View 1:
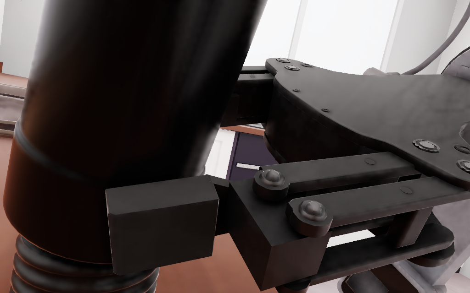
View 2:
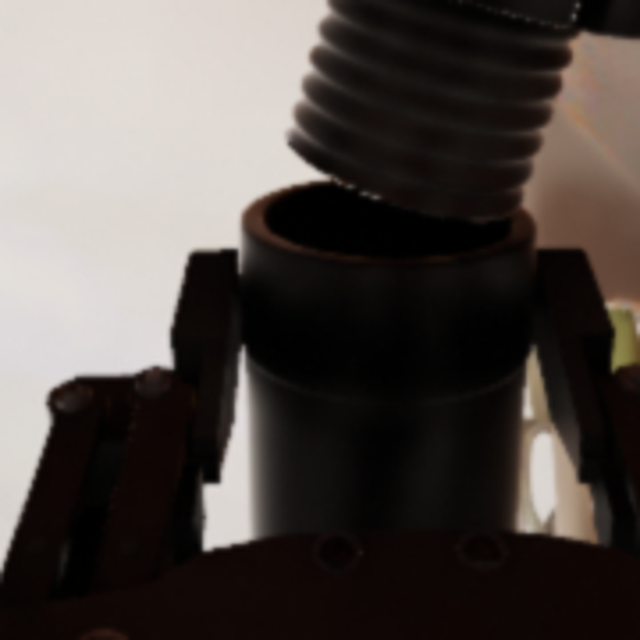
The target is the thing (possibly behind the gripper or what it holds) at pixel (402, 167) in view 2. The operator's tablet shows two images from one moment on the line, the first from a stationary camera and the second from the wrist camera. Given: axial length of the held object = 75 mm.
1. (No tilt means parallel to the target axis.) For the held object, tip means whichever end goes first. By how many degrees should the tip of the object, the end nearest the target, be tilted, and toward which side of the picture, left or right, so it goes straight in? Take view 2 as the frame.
16° to the right

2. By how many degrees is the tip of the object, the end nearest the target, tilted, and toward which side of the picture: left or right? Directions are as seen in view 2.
16° to the left

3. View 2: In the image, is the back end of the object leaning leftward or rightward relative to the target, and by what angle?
Rightward, 16°
